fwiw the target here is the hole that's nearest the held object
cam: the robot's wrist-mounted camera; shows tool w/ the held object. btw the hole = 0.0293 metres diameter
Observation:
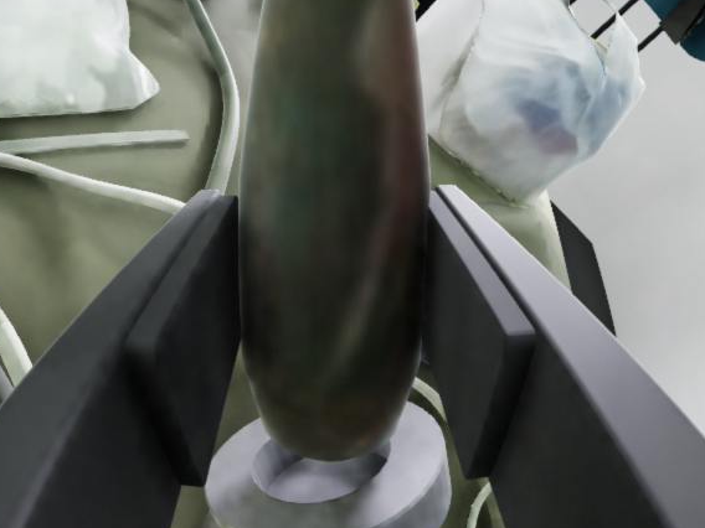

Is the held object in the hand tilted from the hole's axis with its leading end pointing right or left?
Left
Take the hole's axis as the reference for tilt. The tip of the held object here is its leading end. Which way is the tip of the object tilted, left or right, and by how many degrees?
Left, 13 degrees
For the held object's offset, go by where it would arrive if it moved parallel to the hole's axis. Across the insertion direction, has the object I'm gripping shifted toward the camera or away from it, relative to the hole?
It has shifted toward the camera.
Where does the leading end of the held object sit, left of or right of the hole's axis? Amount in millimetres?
Right, 2.4 mm
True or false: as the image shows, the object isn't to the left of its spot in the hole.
True
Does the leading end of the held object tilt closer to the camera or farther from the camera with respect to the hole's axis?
Farther
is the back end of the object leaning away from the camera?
no
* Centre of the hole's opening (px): (320, 454)
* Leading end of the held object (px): (329, 444)
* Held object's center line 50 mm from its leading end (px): (334, 197)
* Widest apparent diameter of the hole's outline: 142 px
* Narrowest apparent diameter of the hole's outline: 82 px
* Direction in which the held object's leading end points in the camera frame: [-0.03, 0.99, 0.14]
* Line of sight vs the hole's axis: 53°
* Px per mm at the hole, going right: 4.8
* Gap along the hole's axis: 2.5 mm
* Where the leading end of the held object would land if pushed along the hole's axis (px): (332, 453)
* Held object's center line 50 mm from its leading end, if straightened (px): (264, 203)
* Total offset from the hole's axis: 2.6 mm
